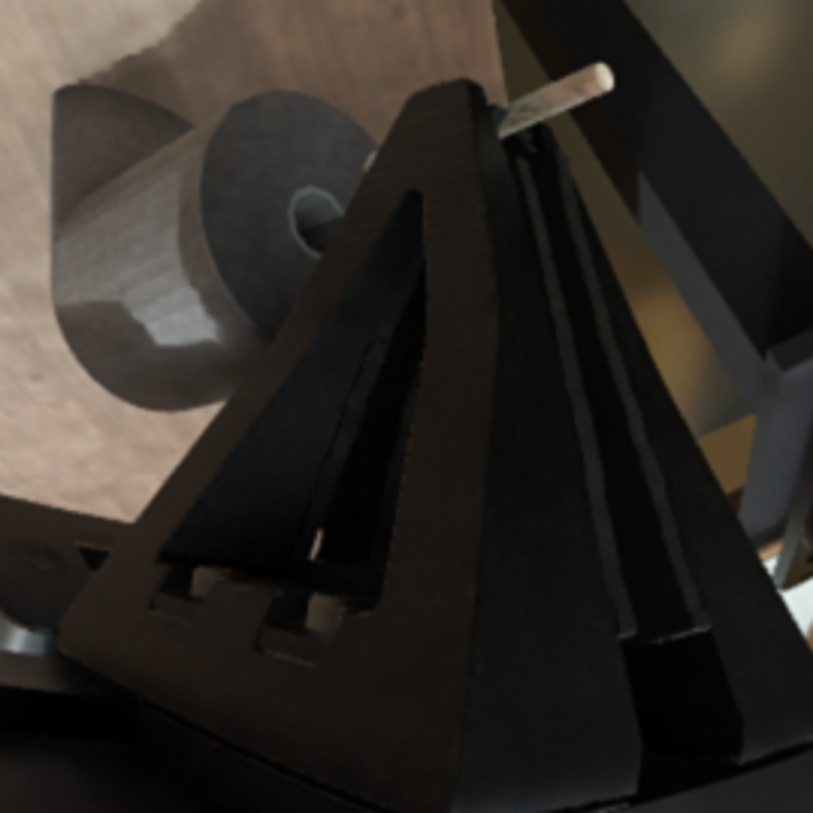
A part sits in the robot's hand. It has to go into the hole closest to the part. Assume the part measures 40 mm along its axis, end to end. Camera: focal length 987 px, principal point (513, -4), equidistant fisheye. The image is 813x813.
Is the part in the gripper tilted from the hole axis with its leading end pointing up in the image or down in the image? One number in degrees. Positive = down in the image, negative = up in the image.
-1
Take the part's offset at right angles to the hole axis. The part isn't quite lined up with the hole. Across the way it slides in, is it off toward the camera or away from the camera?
toward
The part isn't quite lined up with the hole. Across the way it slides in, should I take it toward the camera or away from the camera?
away
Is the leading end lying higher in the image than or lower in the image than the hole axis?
Higher
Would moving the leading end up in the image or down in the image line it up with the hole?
Down
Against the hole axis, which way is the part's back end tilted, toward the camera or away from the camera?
Toward
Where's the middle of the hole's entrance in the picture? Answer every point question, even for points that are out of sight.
(319, 223)
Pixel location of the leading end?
(382, 175)
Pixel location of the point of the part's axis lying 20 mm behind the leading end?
(480, 131)
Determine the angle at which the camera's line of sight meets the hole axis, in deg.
45
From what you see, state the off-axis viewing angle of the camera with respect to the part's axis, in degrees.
42
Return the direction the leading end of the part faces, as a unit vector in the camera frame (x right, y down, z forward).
[-0.70, 0.39, 0.60]
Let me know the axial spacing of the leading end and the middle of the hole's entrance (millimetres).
17
